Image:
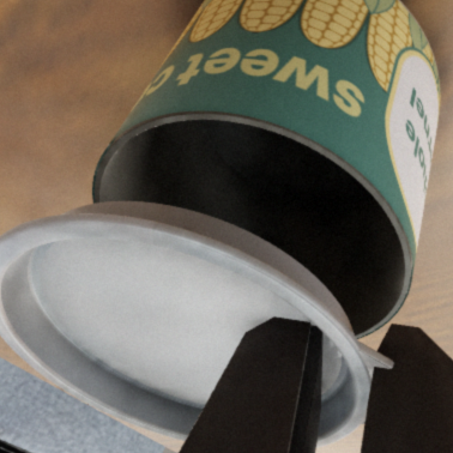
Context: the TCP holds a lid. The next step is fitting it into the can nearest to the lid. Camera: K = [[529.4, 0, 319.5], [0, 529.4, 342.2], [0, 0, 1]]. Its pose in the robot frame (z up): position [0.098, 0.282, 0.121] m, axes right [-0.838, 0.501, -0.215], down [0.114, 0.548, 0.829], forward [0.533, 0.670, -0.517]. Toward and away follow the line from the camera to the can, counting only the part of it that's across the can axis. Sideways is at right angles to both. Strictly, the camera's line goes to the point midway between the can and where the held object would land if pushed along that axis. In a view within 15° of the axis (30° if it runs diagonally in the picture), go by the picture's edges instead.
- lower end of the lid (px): [196, 330]
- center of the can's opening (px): [252, 256]
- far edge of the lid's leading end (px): [173, 394]
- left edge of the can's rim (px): [99, 192]
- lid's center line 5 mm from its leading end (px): [187, 352]
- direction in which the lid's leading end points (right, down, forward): [0.19, -0.81, 0.56]
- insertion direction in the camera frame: [0.22, -0.83, 0.52]
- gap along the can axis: 20.2 mm
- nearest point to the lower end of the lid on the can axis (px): [221, 339]
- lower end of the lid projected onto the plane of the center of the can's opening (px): [230, 248]
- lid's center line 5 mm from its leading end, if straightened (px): [186, 353]
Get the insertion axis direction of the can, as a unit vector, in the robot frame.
[0.00, 0.00, -1.00]
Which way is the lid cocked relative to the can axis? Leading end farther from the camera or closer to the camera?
farther
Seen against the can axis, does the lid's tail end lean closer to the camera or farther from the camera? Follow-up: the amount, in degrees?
3° closer
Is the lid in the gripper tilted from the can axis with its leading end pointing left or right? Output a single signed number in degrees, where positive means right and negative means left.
-1
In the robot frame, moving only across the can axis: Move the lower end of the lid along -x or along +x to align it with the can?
-x
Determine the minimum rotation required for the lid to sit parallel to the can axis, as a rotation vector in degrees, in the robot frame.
[-1, 3, 0]
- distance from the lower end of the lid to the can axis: 4.7 mm
